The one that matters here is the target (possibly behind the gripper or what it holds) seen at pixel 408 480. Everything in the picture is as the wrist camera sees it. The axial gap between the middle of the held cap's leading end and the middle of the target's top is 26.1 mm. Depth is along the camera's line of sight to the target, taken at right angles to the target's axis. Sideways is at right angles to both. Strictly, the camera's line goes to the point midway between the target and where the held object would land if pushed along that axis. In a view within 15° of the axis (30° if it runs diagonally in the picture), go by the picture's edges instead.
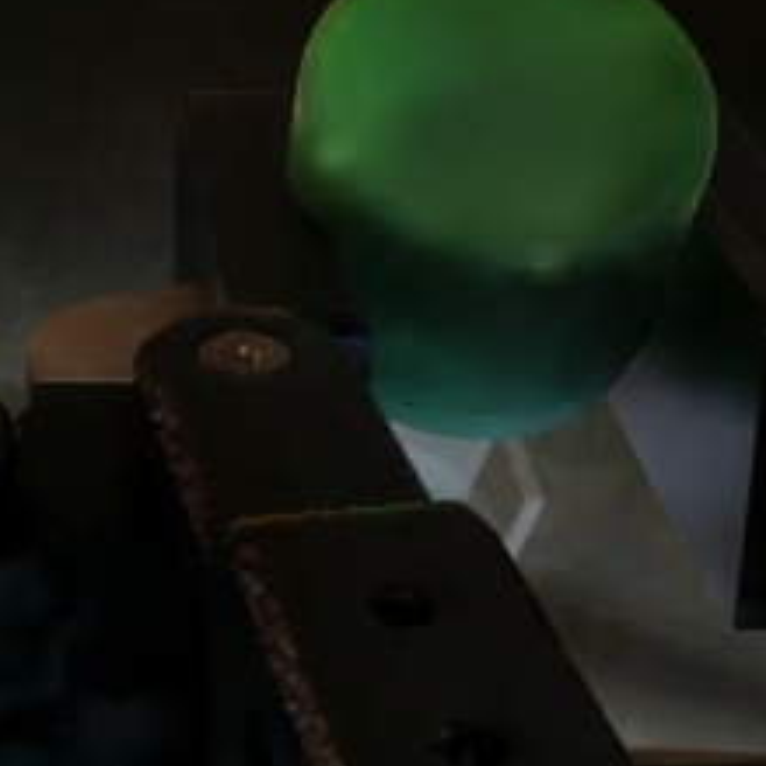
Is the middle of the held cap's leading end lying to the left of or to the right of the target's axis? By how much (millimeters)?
1.9 mm left
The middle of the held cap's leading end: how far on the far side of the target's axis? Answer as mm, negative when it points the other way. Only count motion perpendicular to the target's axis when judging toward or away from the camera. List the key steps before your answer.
Lower end at x=458, y=279, target at x=408, y=480
Gap along the axis ≈ 26.1 mm
Pushed straight on, it lands at x=397, y=437
Its miss has a component of 35.6 px to the far side
Scale that way ≈ 11.56 px/mm
Offset = 35.6 / 11.56 = 3.1 mm
Final answer: 3.1
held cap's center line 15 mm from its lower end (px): x=490, y=158
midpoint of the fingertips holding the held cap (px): x=429, y=211
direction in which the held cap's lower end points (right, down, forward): [0.07, 0.59, 0.81]
